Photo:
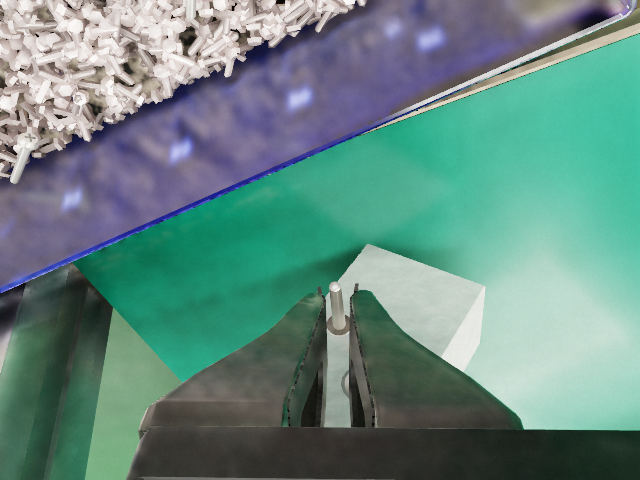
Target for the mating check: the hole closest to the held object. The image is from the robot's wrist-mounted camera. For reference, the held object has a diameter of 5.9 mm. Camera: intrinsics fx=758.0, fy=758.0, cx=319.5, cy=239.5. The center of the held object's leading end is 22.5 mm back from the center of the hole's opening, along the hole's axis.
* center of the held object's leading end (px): (339, 328)
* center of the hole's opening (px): (364, 383)
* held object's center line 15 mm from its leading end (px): (336, 295)
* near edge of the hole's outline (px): (365, 400)
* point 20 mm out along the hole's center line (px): (361, 333)
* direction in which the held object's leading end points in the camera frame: [0.07, 0.59, 0.81]
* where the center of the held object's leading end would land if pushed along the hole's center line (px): (345, 384)

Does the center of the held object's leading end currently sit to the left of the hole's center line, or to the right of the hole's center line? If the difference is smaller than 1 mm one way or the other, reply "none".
left

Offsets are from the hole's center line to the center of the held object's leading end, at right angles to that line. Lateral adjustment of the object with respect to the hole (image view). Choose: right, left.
Right

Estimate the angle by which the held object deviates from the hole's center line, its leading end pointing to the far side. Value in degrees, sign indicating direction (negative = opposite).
+10

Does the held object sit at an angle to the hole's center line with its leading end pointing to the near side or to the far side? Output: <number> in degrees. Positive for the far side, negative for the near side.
+10
